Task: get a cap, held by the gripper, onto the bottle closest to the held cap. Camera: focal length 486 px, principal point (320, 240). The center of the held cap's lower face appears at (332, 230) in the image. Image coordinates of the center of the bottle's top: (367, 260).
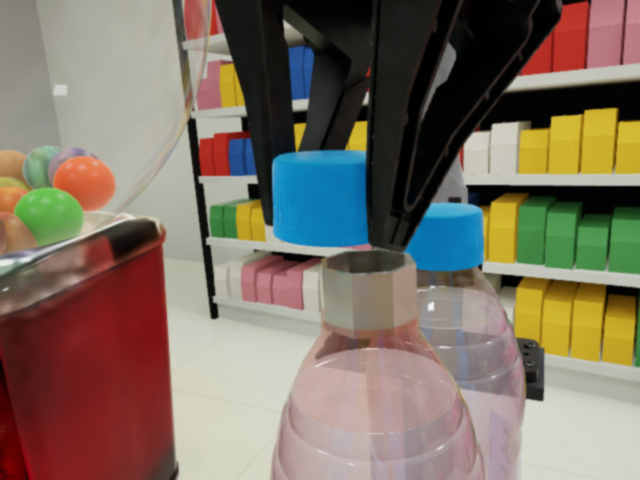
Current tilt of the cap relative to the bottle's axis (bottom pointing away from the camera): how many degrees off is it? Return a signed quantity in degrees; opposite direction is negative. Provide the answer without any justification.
3
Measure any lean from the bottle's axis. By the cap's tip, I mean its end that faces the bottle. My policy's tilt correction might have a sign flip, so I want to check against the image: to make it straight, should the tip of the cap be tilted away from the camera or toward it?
The tip should be tilted toward the camera.
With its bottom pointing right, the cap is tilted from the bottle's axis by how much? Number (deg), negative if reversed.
-3
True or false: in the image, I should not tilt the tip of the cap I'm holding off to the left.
True
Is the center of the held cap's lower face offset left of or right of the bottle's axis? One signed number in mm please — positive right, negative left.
-8.5
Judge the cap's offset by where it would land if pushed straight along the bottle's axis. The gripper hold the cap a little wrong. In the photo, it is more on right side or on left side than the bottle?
Left side
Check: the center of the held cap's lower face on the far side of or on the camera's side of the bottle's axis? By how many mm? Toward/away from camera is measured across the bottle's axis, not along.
Far side, 1.7 mm
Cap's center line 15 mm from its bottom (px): (332, 173)
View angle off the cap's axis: 76°
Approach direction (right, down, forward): [0.06, 0.97, 0.22]
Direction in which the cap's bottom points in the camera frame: [0.02, 0.96, 0.27]
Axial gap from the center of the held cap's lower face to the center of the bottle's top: 8.3 mm
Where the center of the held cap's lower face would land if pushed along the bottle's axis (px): (334, 260)
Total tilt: 4°
